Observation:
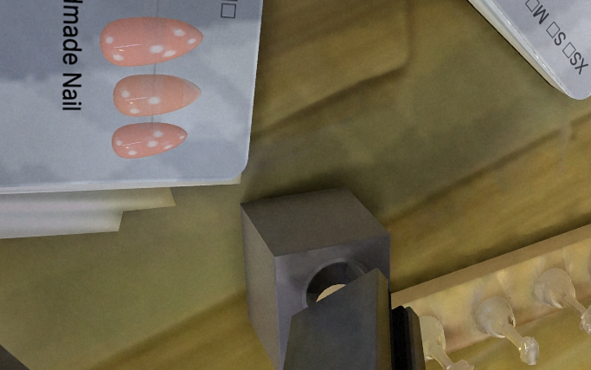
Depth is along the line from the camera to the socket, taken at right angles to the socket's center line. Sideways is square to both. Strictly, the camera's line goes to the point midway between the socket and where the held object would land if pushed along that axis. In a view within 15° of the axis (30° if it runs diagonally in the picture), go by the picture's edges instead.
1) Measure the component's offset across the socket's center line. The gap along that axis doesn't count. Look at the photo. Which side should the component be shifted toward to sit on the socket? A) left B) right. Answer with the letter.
B

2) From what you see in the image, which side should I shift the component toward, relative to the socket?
The right

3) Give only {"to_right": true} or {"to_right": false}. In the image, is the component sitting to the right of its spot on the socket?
{"to_right": false}

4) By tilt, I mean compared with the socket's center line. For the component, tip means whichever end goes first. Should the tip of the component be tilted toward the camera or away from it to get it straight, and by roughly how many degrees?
Toward the camera, 7.2°

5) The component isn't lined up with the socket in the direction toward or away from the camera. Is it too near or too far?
Too far

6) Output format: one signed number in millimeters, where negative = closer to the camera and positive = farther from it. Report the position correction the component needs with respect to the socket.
-0.8

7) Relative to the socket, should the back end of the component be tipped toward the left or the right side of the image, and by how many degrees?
Toward the left side, 9.8 degrees
